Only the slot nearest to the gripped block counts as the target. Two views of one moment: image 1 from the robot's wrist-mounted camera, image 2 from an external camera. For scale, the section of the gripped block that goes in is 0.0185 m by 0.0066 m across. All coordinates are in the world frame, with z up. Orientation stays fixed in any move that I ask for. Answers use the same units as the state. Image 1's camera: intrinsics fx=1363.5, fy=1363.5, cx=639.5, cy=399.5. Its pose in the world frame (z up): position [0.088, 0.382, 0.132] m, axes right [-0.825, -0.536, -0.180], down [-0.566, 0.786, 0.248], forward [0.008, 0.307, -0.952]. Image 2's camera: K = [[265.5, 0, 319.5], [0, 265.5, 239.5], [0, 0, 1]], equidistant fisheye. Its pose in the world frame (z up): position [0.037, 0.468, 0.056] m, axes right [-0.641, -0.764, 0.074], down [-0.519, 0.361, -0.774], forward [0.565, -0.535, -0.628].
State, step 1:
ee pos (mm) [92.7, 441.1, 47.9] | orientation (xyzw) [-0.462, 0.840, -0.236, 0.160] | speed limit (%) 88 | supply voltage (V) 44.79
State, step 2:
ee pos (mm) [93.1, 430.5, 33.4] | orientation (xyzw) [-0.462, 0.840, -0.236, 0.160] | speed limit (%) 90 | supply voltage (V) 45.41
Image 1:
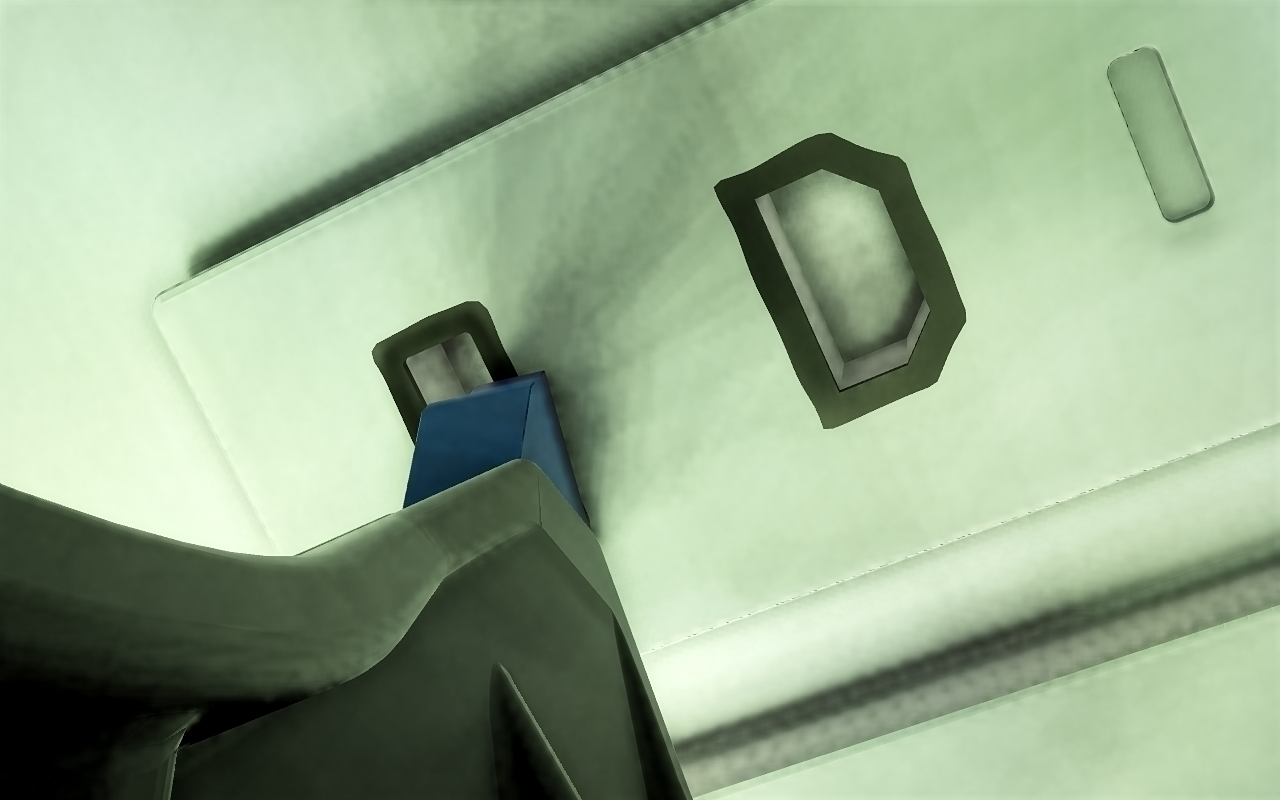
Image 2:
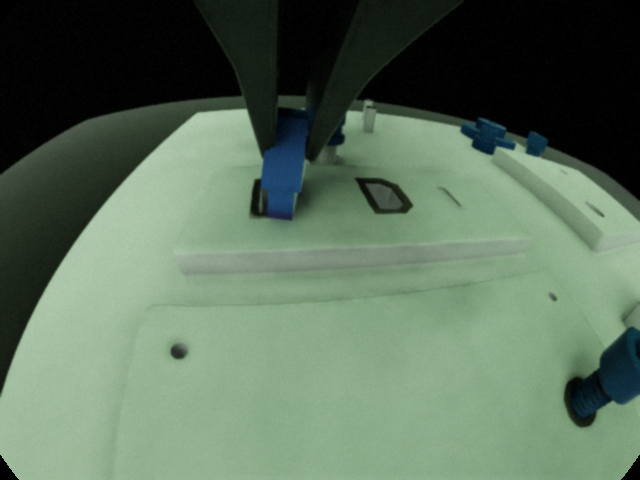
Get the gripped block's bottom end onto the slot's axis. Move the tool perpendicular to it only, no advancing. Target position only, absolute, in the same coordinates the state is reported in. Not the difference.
[99.2, 431.3, 33.4]

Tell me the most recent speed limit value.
90%

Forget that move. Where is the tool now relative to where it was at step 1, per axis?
[0.4, -10.6, -14.5]

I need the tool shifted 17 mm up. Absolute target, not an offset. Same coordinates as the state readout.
[93.1, 430.5, 50.4]
